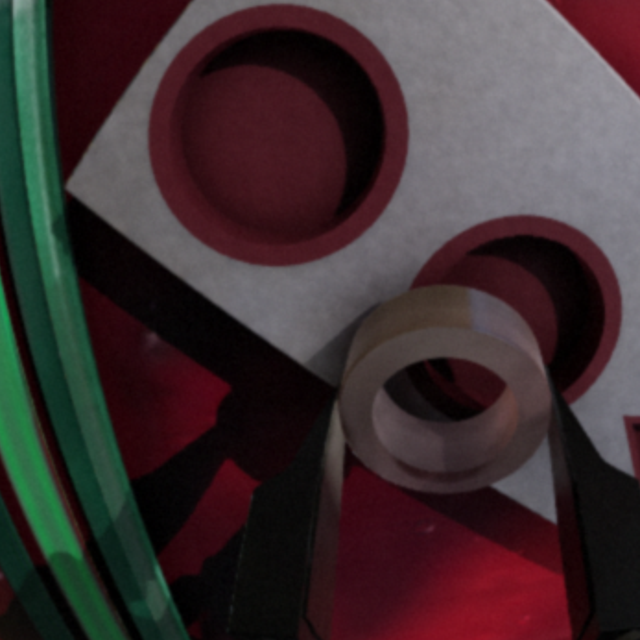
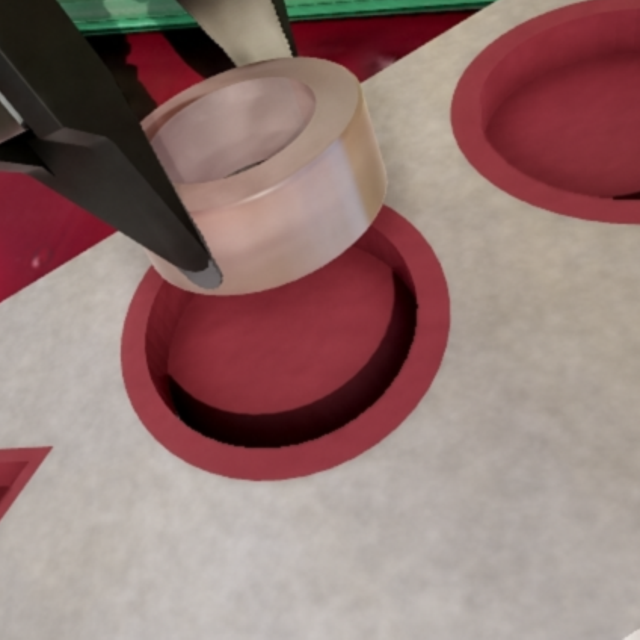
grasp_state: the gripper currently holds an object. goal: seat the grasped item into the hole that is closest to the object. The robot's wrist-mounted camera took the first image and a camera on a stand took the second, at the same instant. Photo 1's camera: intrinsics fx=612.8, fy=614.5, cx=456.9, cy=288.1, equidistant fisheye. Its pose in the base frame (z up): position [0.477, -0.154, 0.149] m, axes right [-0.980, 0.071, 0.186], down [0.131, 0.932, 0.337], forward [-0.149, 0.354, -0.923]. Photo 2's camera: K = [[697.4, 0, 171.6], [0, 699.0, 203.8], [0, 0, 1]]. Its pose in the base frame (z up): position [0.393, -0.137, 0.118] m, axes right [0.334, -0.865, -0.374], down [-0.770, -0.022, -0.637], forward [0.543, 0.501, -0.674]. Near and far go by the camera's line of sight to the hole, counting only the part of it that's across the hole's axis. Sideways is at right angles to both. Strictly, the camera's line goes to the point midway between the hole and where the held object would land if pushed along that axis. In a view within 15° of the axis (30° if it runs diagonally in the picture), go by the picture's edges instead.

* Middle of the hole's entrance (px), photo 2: (271, 312)
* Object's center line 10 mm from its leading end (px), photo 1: (444, 398)
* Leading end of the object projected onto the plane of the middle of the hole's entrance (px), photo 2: (269, 223)
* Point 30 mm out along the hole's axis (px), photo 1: (560, 394)
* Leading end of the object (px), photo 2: (261, 206)
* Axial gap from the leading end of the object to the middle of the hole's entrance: 0.5 cm
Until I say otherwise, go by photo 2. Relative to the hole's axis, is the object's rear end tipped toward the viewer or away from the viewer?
Away
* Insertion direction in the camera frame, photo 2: [0.37, 0.64, 0.67]
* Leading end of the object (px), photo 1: (444, 371)
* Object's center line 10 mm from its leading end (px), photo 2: (242, 160)
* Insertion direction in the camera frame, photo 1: [-0.19, -0.34, 0.92]
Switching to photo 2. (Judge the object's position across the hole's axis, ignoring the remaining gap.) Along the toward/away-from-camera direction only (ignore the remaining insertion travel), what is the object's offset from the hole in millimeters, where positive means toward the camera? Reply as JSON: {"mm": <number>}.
{"mm": -17}
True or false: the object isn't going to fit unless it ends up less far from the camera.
True
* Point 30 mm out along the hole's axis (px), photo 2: (207, 187)
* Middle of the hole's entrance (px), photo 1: (515, 329)
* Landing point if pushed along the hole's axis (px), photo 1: (441, 361)
